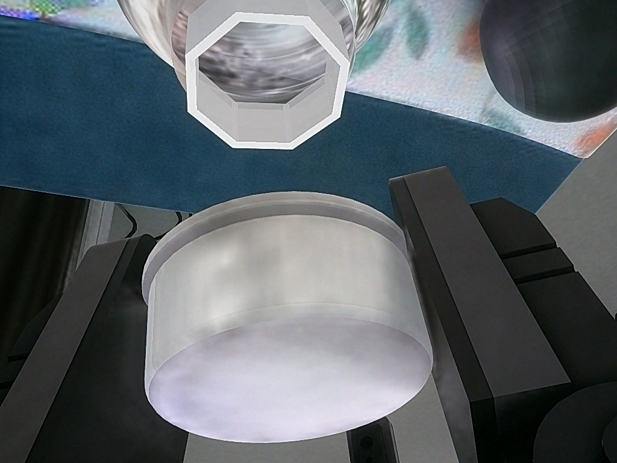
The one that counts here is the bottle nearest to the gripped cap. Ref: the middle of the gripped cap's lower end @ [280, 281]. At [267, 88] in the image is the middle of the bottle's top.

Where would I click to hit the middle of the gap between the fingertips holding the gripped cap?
[286, 297]
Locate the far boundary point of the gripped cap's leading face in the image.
[286, 345]
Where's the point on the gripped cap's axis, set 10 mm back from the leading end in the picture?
[288, 358]
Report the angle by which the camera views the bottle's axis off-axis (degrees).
35 degrees
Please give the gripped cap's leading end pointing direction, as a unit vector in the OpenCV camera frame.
[-0.11, -0.77, 0.62]
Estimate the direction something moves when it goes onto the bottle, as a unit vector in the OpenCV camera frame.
[-0.10, -0.75, 0.66]
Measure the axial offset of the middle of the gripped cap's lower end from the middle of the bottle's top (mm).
34 mm
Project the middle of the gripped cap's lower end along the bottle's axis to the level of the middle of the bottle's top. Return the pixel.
[265, 104]
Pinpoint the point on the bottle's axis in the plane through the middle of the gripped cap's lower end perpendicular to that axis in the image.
[283, 265]
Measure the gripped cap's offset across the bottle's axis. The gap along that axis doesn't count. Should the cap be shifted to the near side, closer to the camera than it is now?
Yes
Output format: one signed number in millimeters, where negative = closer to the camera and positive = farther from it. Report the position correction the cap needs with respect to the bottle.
-3
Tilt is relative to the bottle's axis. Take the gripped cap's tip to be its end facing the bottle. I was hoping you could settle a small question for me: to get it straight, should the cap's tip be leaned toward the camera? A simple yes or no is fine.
No
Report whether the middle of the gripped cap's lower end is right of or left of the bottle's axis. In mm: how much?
0 mm
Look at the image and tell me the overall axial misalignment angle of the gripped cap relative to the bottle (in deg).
3 degrees
